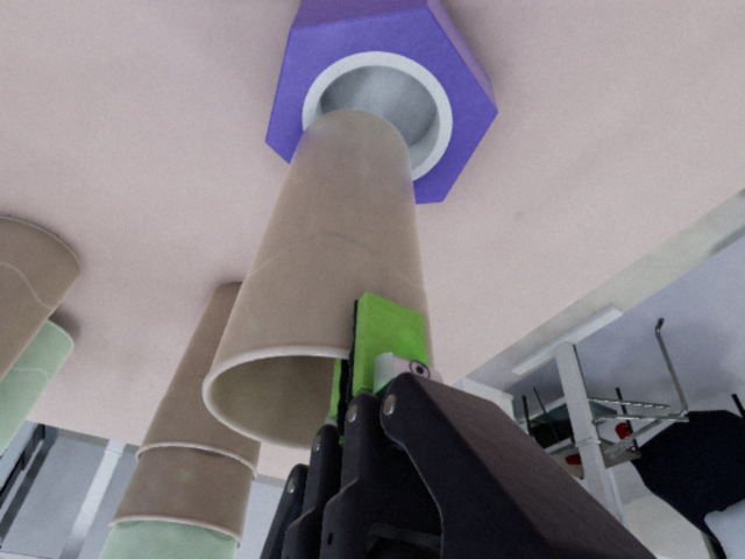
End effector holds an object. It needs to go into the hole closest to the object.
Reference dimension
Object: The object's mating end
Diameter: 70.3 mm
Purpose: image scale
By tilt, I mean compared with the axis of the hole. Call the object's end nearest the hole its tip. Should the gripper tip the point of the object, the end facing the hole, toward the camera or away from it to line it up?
Away from it
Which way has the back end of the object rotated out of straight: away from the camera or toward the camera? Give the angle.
Away from the camera, 2°
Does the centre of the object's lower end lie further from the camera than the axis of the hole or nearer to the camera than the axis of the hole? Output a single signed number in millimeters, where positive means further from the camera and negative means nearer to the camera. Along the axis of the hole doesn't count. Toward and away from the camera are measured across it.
+21.1
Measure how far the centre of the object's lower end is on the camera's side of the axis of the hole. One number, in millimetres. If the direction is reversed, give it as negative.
-21.1
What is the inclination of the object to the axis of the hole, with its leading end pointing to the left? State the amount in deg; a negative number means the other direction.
0
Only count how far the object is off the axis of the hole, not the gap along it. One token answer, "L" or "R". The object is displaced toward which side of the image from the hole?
L
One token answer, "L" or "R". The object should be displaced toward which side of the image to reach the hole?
R
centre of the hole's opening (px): (376, 128)
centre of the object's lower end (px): (353, 158)
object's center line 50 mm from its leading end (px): (346, 215)
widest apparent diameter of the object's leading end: 111 px
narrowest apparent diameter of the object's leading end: 92 px
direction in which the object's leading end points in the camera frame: [0.05, -0.77, 0.64]
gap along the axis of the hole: 1.2 mm
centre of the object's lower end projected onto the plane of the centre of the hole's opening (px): (353, 157)
